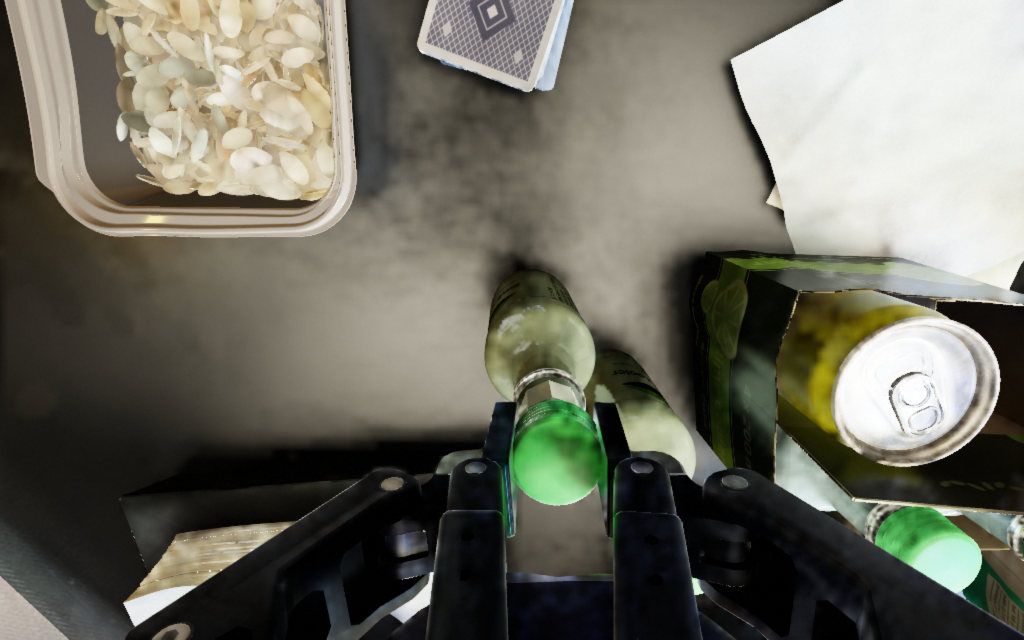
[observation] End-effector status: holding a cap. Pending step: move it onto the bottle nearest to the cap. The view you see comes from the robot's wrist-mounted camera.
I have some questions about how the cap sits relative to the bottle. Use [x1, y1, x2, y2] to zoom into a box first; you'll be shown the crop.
[490, 380, 610, 500]
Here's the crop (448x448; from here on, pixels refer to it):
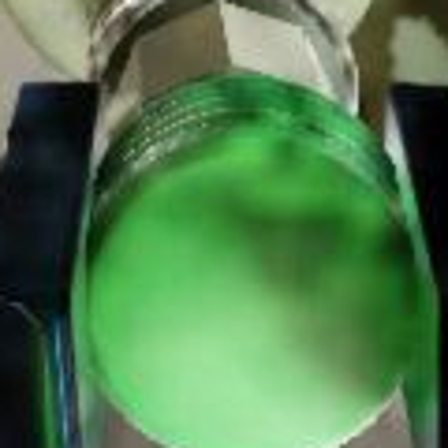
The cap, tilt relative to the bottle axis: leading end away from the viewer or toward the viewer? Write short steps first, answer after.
If it were straight, the cap would be seen about 28° from end-on
It's seen about 20° from end-on
Its rear end leans 28 - 20 = 8° toward the viewer, so its leading end points away from the viewer
=> Away
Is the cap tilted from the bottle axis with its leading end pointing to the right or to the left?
Right
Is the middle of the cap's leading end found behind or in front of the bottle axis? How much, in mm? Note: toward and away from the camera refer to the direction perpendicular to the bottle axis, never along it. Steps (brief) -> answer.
Leading end at (246, 225), bottle at (236, 178)
Gap along the axis ≈ 7.1 mm
Pushed straight on, it lands at (238, 184)
Its miss has a component of 6.7 px away from the viewer
Scale that way ≈ 10.94 px/mm
Offset = 6.7 / 10.94 = 0.6 mm
=> Behind, 0.6 mm
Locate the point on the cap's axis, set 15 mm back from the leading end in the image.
(247, 298)
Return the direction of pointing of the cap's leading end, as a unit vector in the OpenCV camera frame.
[0.07, -0.14, 0.99]
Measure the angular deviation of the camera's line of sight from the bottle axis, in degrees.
27°
